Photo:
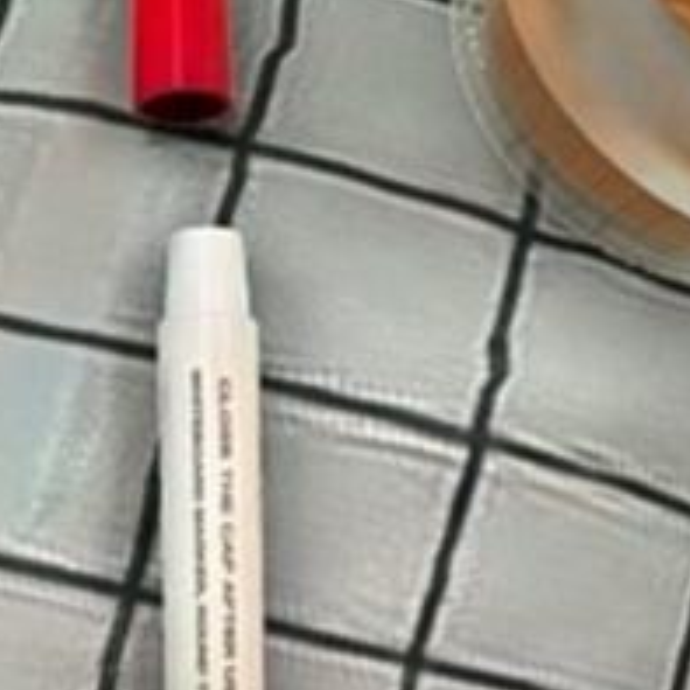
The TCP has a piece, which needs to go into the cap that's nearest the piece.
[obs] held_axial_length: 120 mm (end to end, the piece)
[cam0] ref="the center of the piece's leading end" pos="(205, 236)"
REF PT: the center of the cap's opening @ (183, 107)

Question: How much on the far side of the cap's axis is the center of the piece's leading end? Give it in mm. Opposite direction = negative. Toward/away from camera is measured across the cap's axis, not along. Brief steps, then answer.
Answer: Leading end at (205, 236), cap at (183, 107)
Gap along the axis ≈ 21.9 mm
Pushed straight in, it lands at (200, 107)
Its miss has a component of 0.1 px closer to the camera
Scale that way ≈ 2.3 px/mm
Offset = 0.1 / 2.3 = 0.0 mm
Final answer: 0.0

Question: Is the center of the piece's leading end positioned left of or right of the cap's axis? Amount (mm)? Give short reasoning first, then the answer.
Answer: Leading end at (205, 236), cap at (183, 107)
Gap along the axis ≈ 21.9 mm
Pushed straight in, it lands at (200, 107)
Its miss has a component of 17.6 px right
Scale that way ≈ 6.48 px/mm
Offset = 17.6 / 6.48 = 2.7 mm
Final answer: 2.7 mm right

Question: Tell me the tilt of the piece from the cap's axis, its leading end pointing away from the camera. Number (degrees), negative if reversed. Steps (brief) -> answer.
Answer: If it were straight, the piece would be seen about 75° from end-on
It's seen about 73° from end-on
Its back end leans 75 - 73 = 2° closer to the camera, so its leading end points farther from the camera
Final answer: 2
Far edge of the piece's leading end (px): (205, 246)
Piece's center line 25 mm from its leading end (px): (209, 394)
